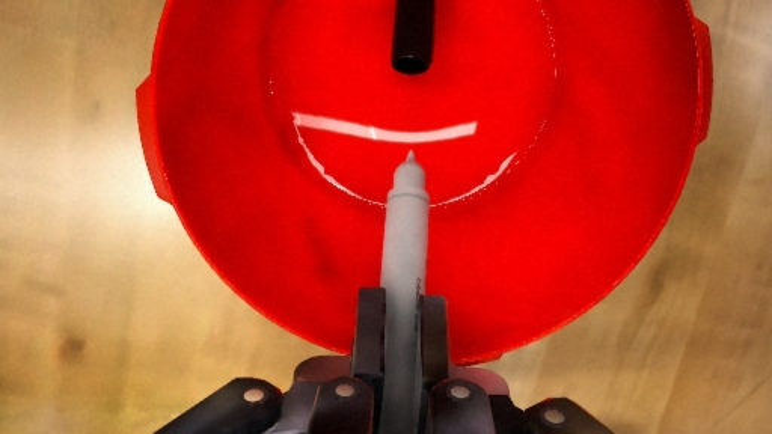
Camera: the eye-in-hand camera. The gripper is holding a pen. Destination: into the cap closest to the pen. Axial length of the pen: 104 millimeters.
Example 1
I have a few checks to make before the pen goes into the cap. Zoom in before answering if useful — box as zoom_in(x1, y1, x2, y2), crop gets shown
zoom_in(240, 0, 570, 330)
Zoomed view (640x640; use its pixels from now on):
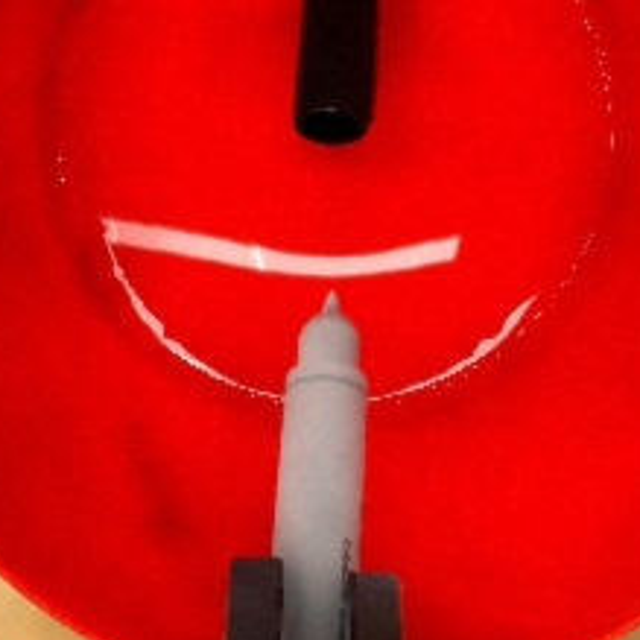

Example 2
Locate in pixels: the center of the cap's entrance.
(330, 128)

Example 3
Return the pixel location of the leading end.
(332, 292)

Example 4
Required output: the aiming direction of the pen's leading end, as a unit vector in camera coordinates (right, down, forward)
[0.07, -0.88, 0.47]

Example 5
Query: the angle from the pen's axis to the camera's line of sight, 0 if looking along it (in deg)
57°

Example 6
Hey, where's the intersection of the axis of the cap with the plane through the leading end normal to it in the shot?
(318, 298)

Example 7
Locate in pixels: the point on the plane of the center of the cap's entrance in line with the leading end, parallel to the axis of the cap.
(344, 121)

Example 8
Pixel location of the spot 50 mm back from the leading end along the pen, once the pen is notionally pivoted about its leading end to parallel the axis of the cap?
(309, 631)

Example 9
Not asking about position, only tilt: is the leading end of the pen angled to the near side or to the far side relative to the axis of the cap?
Far side

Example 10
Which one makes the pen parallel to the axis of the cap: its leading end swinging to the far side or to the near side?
Near side

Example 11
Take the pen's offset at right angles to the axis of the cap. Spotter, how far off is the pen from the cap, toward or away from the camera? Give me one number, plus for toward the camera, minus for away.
+2.6 mm

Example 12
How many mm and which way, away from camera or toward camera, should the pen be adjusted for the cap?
2.6 mm away from the camera.
